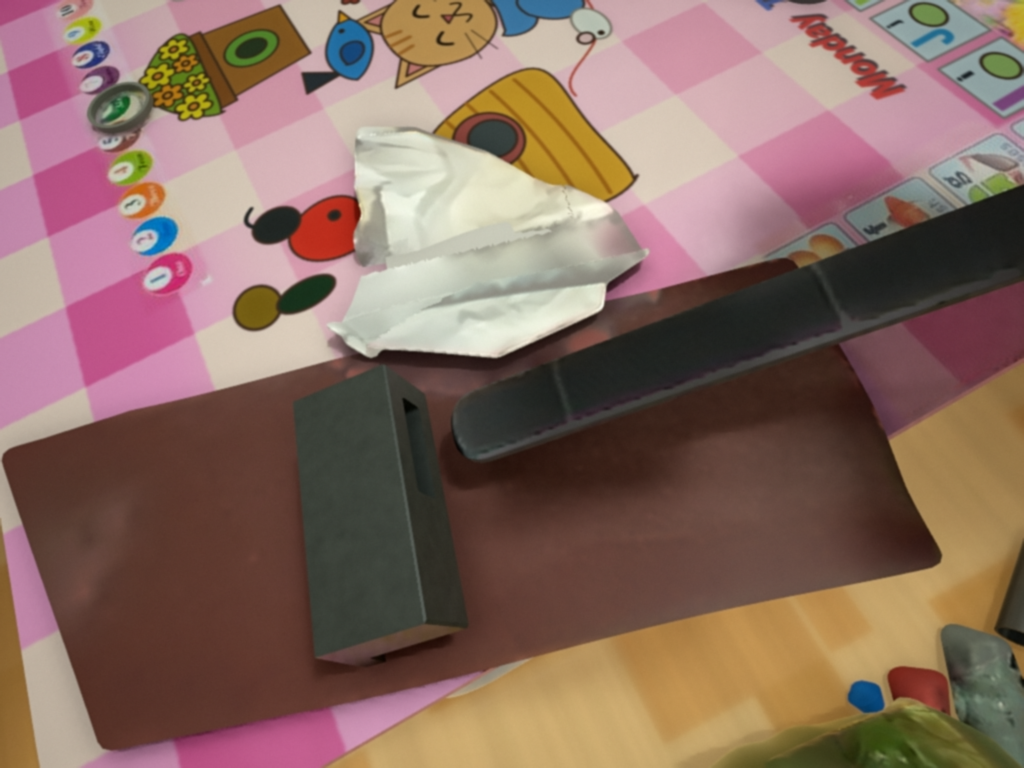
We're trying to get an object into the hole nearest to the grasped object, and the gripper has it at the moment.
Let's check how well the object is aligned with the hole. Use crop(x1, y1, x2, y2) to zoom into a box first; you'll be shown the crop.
crop(320, 220, 720, 620)
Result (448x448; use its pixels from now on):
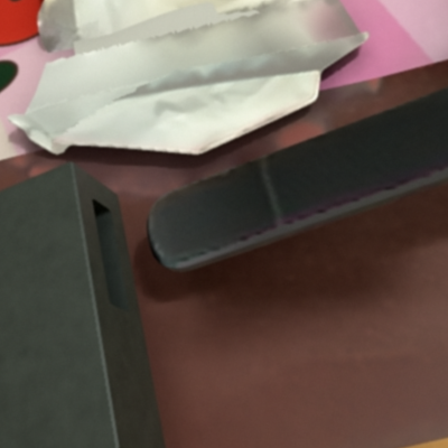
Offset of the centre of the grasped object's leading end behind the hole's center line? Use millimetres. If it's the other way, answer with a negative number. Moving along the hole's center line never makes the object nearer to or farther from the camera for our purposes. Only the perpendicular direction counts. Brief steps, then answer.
Leading end at [150, 239], hole at [110, 254]
Gap along the axis ≈ 4.0 mm
Pushed straight in, it lands at [136, 245]
Its miss has a component of 27.0 px away from the viewer
Scale that way ≈ 1.63 px/mm
Offset = 27.0 / 1.63 = 16.6 mm
Final answer: 16.6
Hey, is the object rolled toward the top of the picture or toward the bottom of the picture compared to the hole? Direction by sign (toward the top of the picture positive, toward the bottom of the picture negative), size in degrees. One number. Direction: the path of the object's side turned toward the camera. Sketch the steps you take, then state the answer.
Across its leading end, its midline runs from [146, 215] to [154, 264]
Matched to the hole, that would run from [147, 215] to [154, 264]
So it's rolled about 2° toward the bottom of the picture
Final answer: -2
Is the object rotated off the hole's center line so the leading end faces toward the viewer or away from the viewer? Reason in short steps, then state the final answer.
If it were straight, the object would be seen about 71° from end-on
It's seen about 66° from end-on
Its tail end leans 71 - 66 = 5° toward the viewer, so its leading end points away from the viewer
Final answer: Away
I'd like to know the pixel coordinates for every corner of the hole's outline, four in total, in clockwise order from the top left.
[91, 197], [110, 210], [129, 312], [109, 303]
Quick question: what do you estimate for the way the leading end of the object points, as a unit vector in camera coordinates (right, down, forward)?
[-0.89, 0.33, 0.30]
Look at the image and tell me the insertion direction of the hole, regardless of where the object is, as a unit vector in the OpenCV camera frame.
[-0.91, 0.35, 0.23]
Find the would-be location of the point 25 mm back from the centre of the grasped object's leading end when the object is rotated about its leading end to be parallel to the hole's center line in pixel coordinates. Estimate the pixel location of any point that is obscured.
[246, 203]
